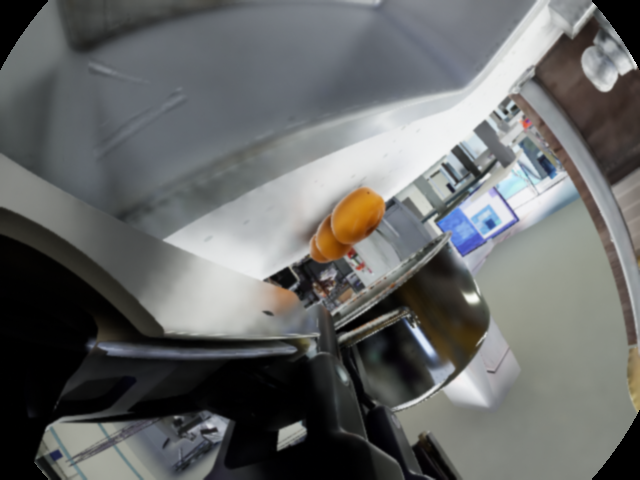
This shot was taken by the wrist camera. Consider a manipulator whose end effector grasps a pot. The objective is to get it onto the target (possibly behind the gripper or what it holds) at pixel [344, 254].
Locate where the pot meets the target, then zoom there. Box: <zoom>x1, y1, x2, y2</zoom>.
<zoom>280, 190, 500, 410</zoom>
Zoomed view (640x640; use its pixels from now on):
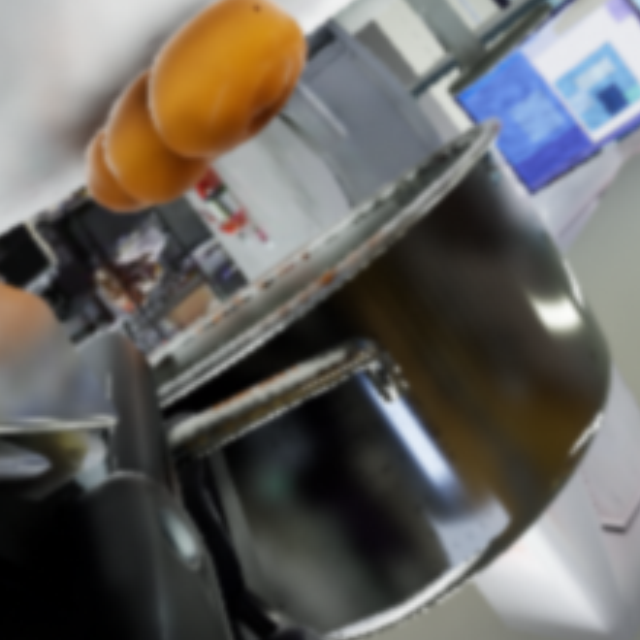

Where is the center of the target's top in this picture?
(186, 188)

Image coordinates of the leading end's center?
(257, 292)

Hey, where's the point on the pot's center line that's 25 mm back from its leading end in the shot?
(319, 379)

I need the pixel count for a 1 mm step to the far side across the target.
0.2

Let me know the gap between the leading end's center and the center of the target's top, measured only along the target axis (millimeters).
28.3

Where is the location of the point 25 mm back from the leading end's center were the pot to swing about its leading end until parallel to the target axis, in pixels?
(321, 376)

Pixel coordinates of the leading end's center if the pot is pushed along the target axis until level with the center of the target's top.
(181, 194)

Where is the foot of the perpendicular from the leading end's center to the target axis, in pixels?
(266, 292)

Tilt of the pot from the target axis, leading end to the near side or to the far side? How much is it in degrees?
4° to the far side

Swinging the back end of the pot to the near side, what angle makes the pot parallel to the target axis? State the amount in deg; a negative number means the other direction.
-4

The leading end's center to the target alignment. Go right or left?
Right

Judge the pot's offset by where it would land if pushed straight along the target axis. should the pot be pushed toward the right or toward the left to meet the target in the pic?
toward the right

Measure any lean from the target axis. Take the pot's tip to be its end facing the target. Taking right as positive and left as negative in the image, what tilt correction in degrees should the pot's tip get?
-2°

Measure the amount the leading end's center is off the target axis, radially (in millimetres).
10.3
